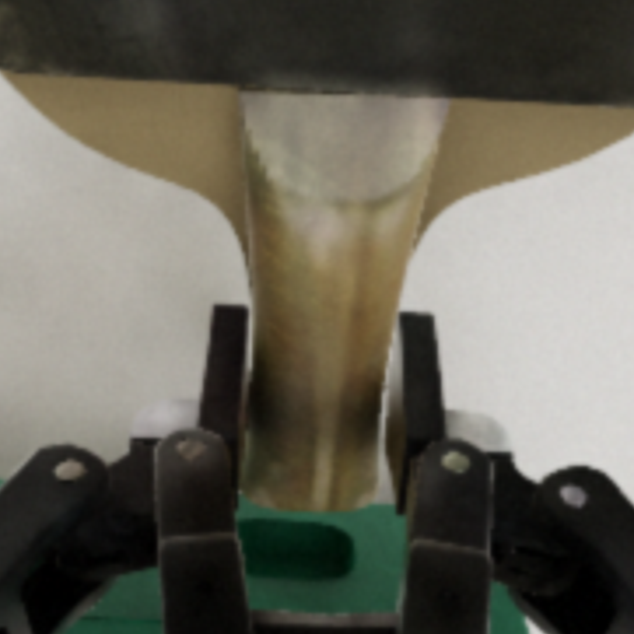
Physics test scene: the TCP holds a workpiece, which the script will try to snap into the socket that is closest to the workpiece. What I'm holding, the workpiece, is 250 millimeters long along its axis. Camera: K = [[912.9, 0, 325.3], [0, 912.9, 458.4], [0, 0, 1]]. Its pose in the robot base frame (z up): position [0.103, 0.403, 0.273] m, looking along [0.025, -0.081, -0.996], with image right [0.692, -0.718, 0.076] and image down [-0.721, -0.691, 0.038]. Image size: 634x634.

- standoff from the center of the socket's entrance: 20.7 mm
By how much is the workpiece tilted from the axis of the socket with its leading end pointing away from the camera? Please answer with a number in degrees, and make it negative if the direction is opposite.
+23.3
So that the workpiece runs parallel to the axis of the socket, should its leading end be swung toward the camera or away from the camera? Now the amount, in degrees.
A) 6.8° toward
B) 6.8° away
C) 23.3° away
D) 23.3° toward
D
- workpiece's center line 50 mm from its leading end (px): (323, 323)
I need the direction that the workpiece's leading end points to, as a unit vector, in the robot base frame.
[-0.45, -0.41, -0.79]
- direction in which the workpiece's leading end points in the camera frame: [-0.08, 0.58, 0.81]
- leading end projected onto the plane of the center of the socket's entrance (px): (298, 548)
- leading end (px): (306, 475)
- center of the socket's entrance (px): (284, 548)
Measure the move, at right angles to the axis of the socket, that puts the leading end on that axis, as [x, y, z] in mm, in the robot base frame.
[-2.2, 2.4, 0.3]
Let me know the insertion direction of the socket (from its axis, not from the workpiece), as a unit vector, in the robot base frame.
[-0.67, -0.56, -0.49]
